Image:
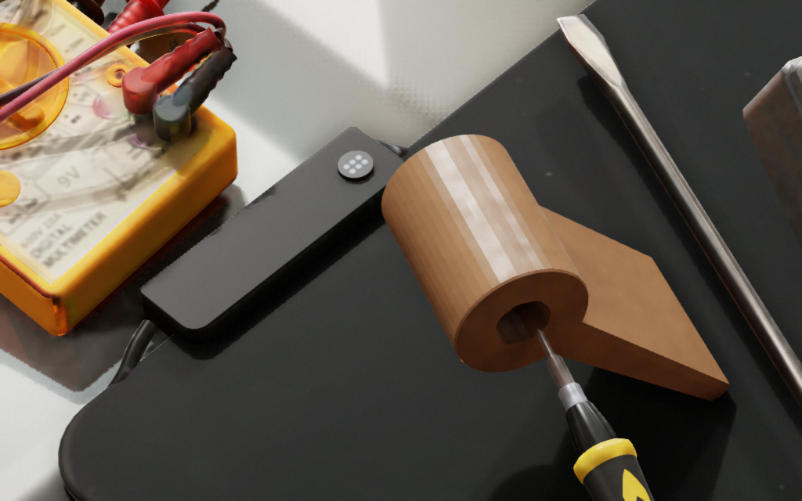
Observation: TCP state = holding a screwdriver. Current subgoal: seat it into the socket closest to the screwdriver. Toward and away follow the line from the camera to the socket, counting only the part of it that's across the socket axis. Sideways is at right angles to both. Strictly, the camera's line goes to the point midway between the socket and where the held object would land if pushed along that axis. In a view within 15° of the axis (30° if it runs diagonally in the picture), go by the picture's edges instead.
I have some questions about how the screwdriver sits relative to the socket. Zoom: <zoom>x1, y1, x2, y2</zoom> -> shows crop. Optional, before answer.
<zoom>430, 240, 630, 440</zoom>
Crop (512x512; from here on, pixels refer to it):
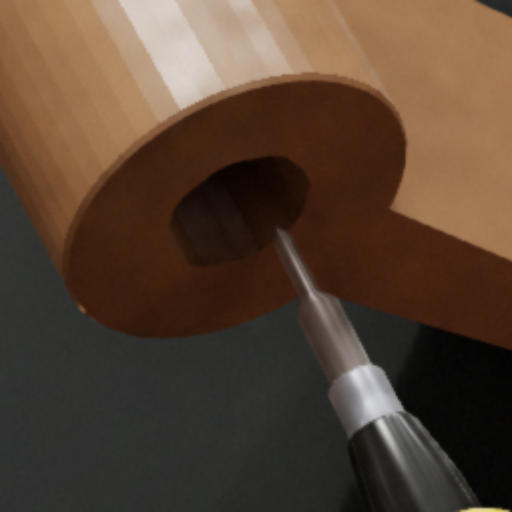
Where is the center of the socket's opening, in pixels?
(238, 211)
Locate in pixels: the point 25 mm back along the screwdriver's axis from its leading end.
(395, 461)
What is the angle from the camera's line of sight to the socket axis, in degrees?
55°
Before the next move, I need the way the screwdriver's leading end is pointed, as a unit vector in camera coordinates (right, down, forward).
[-0.39, -0.81, 0.44]
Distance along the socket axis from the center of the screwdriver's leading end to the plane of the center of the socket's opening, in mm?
1 mm
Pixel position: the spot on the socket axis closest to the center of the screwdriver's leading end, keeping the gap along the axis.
(242, 219)
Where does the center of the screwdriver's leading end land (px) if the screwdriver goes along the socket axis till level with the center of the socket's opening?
(270, 217)
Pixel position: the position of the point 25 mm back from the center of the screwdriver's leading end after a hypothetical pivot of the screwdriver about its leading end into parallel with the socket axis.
(392, 432)
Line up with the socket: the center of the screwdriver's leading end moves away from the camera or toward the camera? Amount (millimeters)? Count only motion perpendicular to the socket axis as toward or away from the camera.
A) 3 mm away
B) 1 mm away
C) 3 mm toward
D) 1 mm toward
C
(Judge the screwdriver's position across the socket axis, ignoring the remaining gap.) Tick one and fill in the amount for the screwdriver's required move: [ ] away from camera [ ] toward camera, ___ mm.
Toward camera, 3 mm
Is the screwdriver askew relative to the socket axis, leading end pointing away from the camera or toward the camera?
toward
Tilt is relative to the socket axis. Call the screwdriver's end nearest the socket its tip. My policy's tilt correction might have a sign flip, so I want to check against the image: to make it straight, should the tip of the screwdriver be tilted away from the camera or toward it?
The tip should be tilted away from the camera.
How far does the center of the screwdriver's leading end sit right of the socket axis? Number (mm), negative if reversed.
2
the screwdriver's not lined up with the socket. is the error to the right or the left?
to the right
